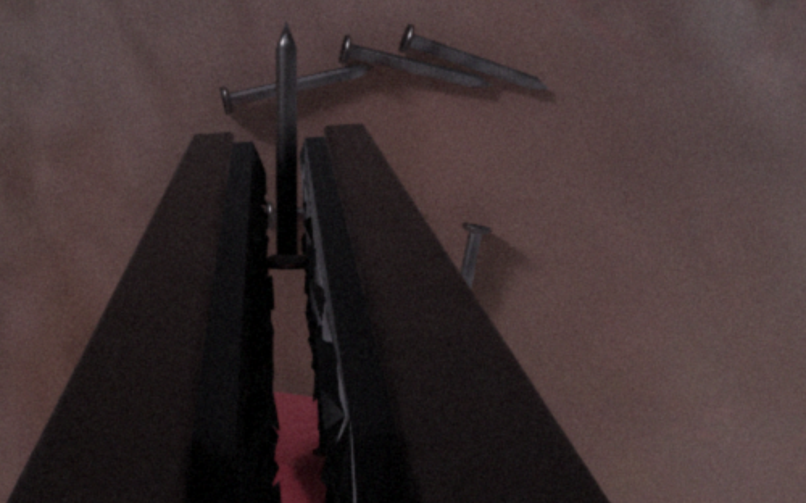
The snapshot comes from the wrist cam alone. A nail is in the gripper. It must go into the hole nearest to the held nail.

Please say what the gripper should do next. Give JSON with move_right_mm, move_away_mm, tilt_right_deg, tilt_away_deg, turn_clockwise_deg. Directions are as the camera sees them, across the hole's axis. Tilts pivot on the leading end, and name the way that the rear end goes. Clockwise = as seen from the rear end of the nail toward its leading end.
{"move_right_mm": 2.6, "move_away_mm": 3.1, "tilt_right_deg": -8, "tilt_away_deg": 5, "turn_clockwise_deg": 0}
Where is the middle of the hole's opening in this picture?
(338, 448)
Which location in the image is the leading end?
(287, 266)
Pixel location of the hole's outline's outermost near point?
(339, 455)
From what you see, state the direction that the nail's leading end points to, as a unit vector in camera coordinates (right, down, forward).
[0.00, 1.00, 0.09]
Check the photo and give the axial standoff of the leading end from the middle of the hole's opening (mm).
19.5 mm
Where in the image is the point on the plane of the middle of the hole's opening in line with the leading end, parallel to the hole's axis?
(314, 459)
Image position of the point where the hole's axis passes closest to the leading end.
(312, 262)
